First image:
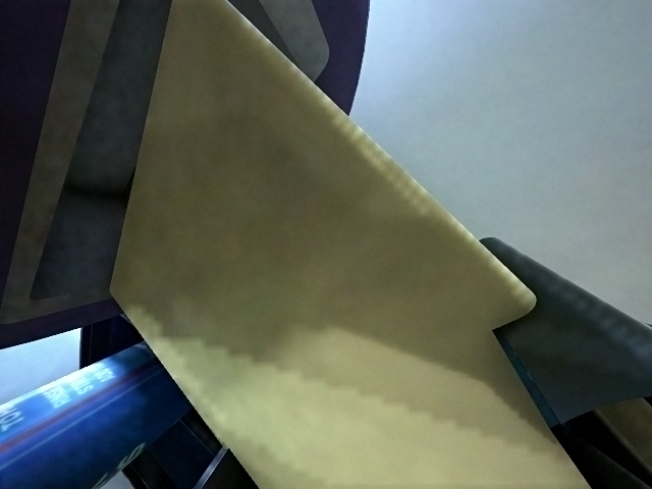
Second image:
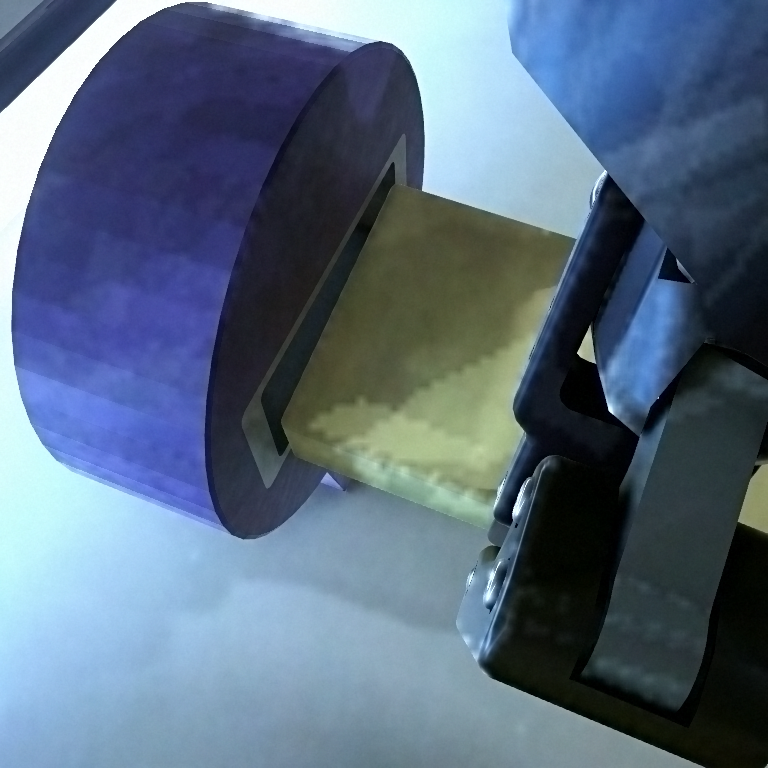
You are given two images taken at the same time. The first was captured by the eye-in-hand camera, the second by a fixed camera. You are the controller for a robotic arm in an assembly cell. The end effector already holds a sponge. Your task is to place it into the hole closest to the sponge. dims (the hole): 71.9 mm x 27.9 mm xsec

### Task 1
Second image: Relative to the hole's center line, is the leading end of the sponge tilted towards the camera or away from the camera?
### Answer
Towards
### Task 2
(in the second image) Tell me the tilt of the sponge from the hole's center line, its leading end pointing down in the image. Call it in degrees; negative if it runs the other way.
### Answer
-2
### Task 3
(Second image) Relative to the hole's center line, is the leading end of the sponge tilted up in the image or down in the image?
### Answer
Up
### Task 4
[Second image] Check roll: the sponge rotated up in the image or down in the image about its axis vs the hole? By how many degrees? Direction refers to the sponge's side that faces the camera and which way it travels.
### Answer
Down, 8°
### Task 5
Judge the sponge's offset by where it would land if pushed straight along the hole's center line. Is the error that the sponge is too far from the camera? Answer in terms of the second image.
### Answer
Yes
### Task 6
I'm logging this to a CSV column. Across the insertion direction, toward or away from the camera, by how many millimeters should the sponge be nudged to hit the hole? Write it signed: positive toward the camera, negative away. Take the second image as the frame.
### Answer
2.8
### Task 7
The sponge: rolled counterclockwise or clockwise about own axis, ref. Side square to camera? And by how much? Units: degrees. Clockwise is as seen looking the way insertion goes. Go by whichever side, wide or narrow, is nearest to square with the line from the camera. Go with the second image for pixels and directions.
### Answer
Clockwise, 25°
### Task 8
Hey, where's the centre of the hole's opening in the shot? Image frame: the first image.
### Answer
[171, 186]
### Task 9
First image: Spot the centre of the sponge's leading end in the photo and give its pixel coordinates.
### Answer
[189, 193]
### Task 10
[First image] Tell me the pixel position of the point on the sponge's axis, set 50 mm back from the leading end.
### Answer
[332, 360]
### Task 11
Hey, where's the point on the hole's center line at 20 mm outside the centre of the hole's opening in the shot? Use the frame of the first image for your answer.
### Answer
[222, 254]
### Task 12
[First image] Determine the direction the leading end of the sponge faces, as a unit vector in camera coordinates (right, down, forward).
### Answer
[-0.68, -0.73, 0.10]
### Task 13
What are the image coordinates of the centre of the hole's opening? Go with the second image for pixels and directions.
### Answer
[338, 304]
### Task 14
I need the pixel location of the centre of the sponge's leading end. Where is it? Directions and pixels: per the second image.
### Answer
[342, 316]
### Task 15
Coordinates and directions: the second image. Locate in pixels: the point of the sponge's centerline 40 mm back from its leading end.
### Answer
[502, 372]
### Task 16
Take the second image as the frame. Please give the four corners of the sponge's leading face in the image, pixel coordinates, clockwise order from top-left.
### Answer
[393, 178], [394, 232], [291, 456], [276, 423]
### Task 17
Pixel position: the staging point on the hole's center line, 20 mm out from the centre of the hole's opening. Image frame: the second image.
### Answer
[418, 329]
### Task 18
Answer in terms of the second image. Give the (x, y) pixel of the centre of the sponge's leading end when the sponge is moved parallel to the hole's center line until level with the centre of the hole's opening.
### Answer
[339, 315]
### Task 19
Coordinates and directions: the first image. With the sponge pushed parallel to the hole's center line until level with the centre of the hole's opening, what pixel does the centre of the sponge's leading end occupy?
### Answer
[187, 190]
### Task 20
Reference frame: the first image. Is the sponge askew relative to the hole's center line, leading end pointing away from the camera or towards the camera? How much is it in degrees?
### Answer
Towards, 2°
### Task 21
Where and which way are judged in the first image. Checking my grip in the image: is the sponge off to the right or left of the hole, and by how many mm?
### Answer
Right, 2.1 mm
